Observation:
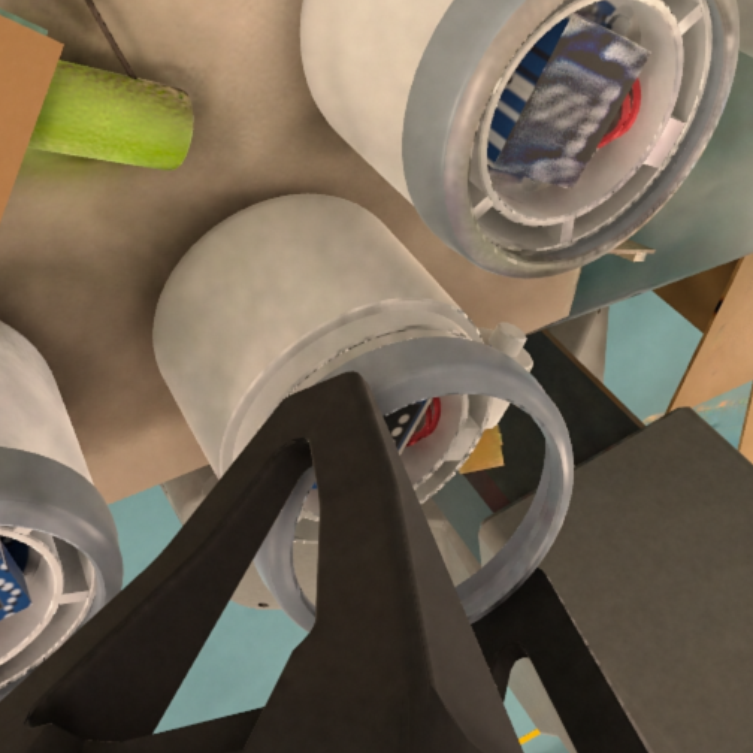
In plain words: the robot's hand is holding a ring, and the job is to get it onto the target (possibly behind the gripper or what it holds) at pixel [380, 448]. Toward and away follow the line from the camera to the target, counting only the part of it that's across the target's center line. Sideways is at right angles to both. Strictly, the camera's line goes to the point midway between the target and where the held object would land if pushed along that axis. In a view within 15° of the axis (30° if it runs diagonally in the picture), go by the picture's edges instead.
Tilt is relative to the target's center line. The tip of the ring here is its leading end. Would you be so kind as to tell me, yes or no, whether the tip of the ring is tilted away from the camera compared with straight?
Yes
